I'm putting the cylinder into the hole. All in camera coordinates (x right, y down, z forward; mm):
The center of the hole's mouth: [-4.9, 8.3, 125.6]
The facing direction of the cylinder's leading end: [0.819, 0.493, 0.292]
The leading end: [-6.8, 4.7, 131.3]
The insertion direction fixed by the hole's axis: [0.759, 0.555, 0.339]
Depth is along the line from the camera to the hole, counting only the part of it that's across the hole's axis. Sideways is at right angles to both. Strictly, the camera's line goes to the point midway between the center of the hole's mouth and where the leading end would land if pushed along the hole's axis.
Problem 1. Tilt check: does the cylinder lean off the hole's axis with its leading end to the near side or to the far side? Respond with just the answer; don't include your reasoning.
near side
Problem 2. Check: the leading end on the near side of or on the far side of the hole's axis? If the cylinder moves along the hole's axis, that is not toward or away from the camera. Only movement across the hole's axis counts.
far side
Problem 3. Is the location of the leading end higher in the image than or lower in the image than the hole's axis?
higher
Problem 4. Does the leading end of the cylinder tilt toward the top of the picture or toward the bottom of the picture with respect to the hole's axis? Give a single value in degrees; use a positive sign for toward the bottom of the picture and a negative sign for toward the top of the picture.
-5
